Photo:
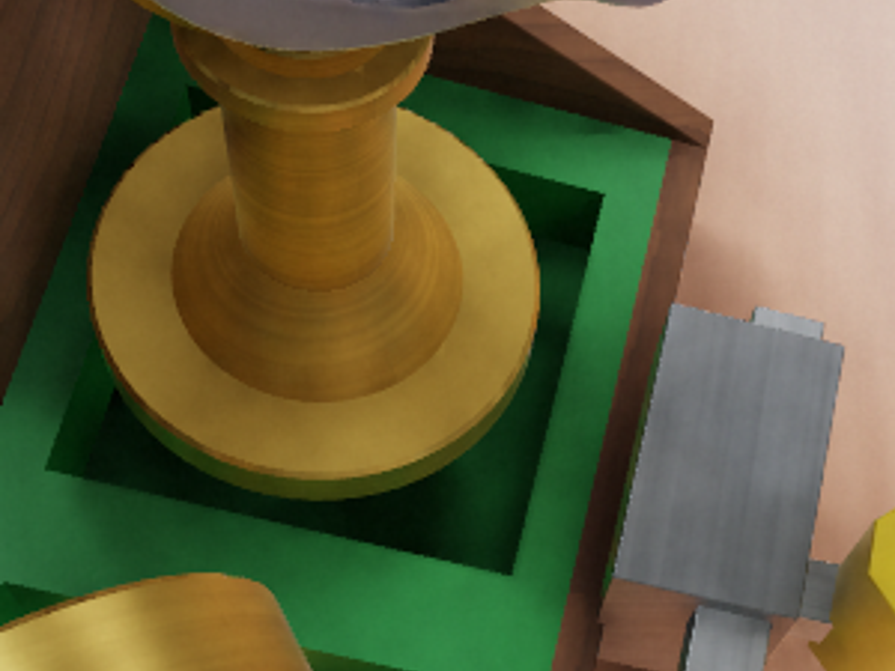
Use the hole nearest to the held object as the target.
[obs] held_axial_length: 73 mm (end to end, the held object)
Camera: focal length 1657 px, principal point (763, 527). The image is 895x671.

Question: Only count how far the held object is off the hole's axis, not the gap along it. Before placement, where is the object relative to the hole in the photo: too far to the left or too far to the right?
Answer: It's too far to the left.
